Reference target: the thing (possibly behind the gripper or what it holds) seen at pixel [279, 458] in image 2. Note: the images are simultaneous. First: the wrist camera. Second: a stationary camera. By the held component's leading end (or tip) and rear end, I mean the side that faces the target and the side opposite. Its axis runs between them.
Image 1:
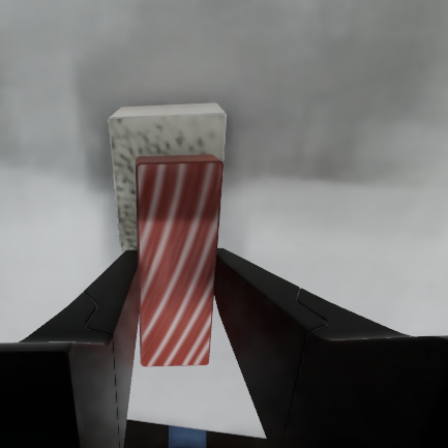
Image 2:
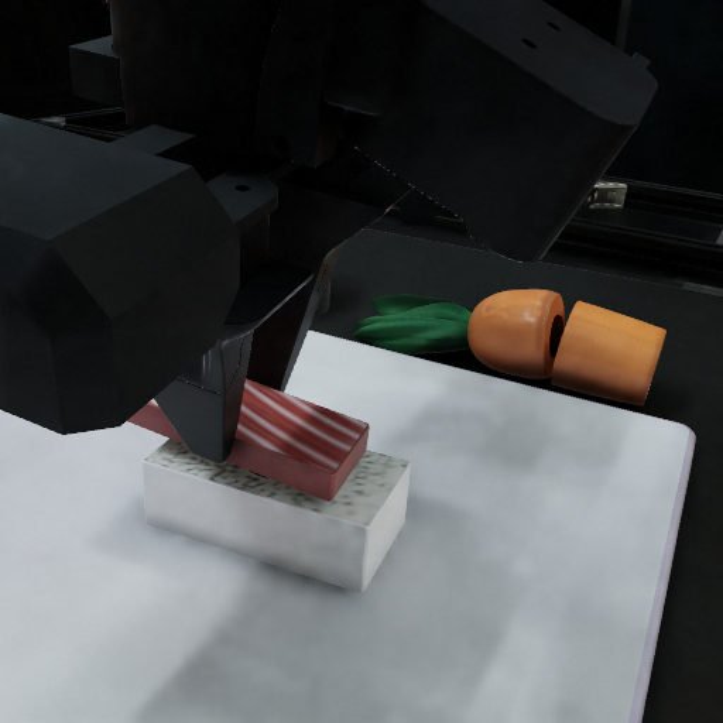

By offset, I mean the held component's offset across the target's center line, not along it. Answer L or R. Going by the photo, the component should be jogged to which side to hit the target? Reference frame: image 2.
R
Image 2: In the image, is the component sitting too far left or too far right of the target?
Left
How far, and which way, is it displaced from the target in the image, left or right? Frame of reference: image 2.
13.4 mm left
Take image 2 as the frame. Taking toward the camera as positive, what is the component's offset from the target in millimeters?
-4.8 mm
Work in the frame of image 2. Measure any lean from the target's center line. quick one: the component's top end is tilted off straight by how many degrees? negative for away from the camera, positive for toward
+9°
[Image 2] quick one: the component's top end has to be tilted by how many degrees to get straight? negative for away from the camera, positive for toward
-9°
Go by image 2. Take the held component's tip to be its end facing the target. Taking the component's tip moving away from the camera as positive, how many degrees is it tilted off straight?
9°
